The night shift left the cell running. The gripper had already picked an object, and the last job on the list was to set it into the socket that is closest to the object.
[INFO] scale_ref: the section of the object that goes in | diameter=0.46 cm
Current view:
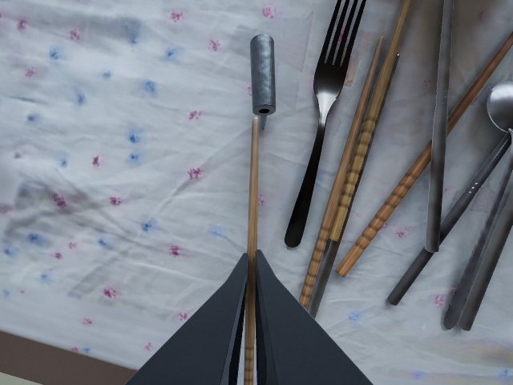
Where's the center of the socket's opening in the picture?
[264, 111]

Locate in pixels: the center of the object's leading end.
[255, 117]

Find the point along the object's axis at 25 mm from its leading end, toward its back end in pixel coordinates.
[254, 163]

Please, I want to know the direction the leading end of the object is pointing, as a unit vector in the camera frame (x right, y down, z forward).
[0.03, -0.99, -0.16]

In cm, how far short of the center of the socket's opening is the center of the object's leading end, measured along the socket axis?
0.52 cm

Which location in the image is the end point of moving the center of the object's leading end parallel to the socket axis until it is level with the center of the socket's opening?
[255, 107]

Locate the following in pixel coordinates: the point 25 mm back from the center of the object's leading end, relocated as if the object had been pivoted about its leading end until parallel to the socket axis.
[257, 163]

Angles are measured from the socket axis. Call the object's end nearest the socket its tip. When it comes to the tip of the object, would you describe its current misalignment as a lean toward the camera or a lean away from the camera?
Toward

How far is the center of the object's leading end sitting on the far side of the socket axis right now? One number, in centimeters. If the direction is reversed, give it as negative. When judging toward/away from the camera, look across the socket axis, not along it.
-0.52

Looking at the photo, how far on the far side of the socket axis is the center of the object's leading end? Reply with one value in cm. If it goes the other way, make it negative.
-0.52

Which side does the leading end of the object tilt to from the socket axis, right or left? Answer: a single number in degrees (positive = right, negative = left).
+4

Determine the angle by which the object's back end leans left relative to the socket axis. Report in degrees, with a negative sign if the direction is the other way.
+4
